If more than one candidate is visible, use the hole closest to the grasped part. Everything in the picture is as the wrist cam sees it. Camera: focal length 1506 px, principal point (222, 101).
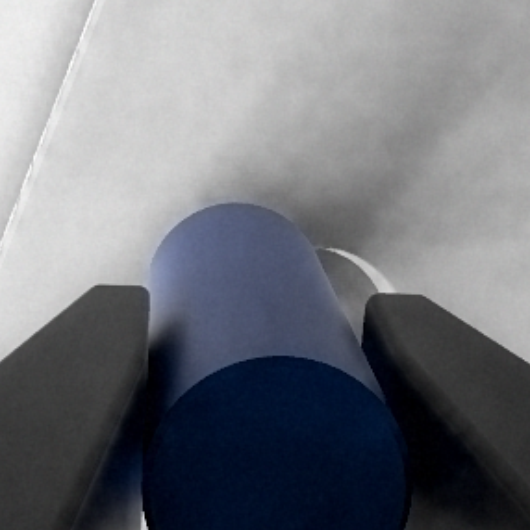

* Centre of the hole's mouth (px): (317, 336)
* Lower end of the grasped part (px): (234, 288)
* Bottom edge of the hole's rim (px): (317, 427)
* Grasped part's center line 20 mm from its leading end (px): (248, 351)
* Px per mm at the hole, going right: 10.5
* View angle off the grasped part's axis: 14 degrees
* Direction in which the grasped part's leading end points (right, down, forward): [-0.04, -0.12, 0.99]
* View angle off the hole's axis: 6 degrees
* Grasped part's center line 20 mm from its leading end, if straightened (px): (240, 297)
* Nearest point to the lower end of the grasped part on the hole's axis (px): (322, 341)
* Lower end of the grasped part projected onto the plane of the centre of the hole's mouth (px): (233, 286)
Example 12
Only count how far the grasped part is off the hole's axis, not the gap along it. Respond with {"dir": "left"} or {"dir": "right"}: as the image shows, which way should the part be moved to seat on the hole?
{"dir": "right"}
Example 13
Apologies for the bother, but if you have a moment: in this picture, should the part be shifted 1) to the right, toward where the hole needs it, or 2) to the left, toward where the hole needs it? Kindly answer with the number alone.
1
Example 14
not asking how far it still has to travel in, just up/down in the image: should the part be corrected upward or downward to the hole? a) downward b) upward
a
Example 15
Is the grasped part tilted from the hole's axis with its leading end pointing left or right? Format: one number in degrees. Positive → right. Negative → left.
-2
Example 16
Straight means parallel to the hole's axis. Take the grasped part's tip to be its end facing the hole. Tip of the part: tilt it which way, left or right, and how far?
2° to the right
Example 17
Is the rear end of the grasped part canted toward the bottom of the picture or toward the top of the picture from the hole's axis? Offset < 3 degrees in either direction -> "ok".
Down
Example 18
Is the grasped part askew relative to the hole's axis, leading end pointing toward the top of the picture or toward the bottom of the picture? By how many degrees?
12 degrees up
